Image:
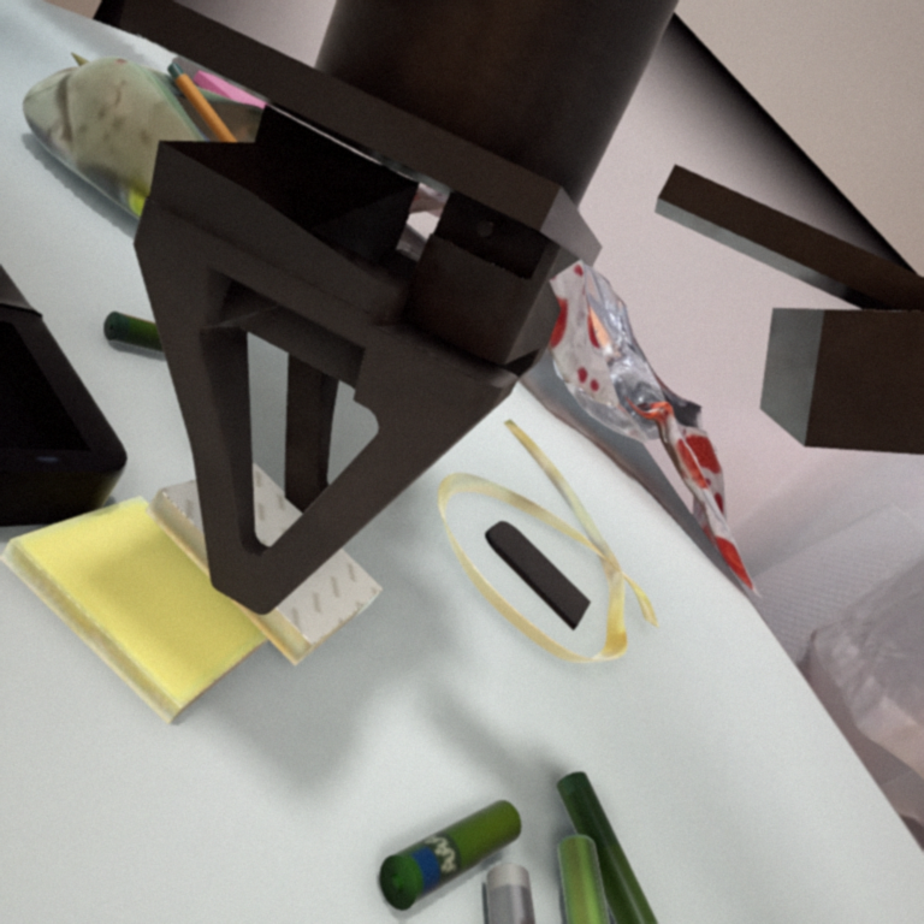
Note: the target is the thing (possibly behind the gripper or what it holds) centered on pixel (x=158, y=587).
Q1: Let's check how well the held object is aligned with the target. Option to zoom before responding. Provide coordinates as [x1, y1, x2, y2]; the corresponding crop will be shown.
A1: [0, 340, 570, 910]
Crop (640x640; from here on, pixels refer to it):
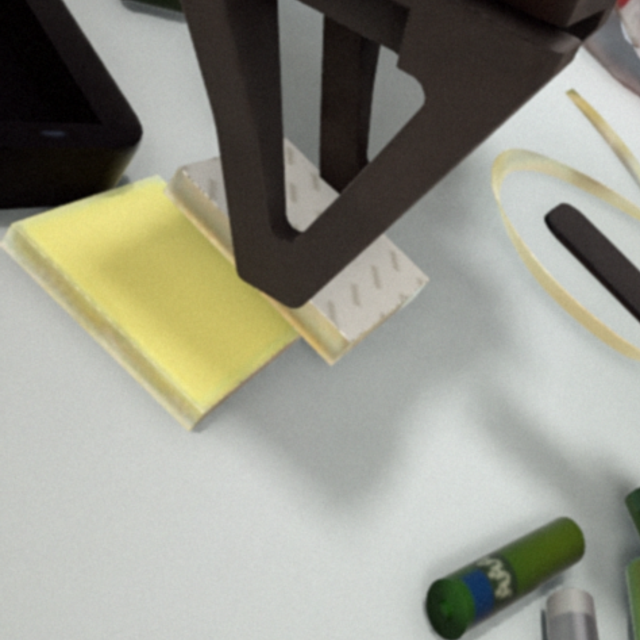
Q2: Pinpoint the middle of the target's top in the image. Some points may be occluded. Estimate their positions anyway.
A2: (178, 277)
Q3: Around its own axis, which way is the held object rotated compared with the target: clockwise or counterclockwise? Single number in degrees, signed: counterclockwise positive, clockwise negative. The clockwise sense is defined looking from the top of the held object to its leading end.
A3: -4
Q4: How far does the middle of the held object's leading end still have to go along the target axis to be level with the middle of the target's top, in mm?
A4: 12 mm
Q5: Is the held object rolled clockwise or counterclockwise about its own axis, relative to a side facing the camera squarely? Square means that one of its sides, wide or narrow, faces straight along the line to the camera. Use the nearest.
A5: clockwise
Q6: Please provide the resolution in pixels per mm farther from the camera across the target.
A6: 3.5
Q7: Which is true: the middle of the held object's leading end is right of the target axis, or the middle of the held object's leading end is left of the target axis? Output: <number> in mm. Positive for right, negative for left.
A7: 16
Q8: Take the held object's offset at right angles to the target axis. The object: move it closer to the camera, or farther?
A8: Closer
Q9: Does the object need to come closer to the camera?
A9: Yes.
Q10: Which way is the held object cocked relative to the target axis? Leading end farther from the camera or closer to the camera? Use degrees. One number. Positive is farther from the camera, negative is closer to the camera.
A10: 1
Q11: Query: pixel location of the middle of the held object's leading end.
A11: (297, 250)
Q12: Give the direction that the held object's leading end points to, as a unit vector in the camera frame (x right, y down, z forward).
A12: [-0.61, 0.72, 0.33]
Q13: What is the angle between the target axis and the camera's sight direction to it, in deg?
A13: 49
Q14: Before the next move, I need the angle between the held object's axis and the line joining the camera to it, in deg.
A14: 54
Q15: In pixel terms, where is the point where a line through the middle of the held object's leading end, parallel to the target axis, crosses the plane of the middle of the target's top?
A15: (269, 284)
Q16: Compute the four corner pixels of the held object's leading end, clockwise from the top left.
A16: (161, 192), (271, 159), (412, 299), (330, 366)
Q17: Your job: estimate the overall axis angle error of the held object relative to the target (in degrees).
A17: 1
